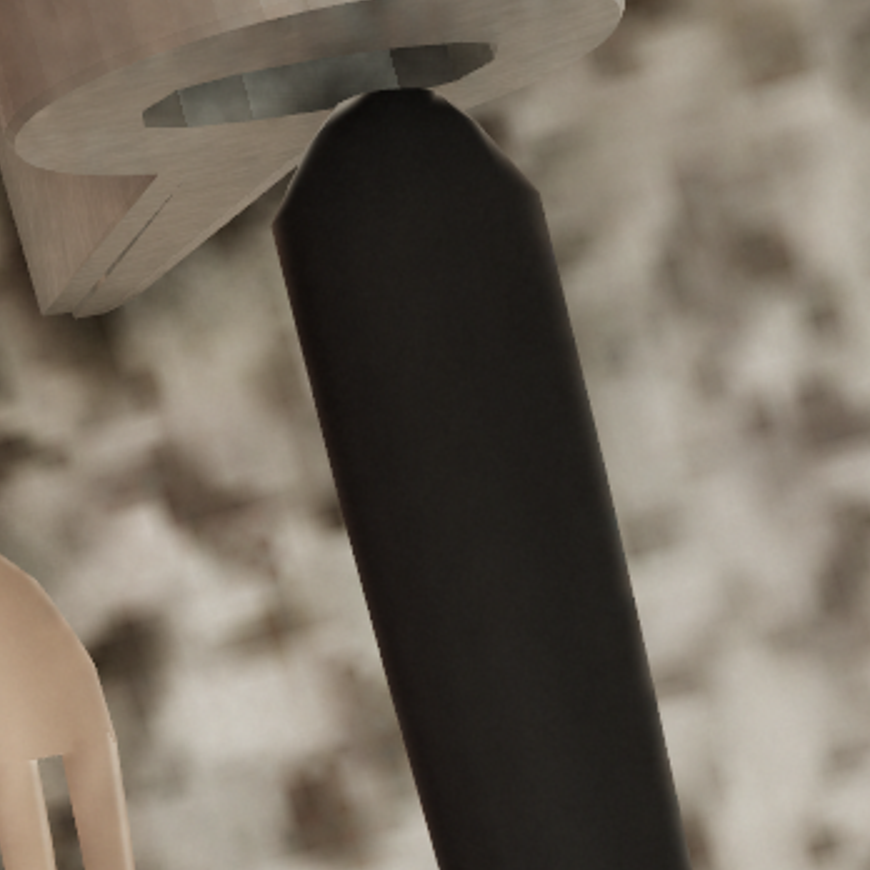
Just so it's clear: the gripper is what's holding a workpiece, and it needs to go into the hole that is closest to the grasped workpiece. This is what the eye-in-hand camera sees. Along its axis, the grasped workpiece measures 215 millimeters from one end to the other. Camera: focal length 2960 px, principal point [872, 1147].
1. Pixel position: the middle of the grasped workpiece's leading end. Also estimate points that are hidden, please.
[384, 120]
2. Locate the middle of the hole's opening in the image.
[322, 85]
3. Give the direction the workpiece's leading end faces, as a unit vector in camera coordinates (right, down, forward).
[-0.24, -0.97, 0.07]
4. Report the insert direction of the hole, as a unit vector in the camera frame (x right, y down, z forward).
[-0.24, -0.96, -0.16]
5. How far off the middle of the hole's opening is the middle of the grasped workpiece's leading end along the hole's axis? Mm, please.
1.8 mm
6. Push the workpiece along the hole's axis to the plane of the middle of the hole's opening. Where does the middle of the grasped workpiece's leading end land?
[376, 89]
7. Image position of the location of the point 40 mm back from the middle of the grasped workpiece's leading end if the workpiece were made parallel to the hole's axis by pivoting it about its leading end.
[556, 774]
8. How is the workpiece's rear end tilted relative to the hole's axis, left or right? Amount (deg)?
Left, 1 degree
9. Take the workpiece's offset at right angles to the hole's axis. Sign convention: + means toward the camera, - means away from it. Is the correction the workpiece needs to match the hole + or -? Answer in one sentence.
The correction is +.
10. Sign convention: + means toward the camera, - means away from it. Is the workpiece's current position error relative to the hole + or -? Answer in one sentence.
The error is -.
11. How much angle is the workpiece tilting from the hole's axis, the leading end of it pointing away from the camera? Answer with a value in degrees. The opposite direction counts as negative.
14
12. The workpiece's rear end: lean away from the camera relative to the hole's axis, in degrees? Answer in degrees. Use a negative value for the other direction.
-14
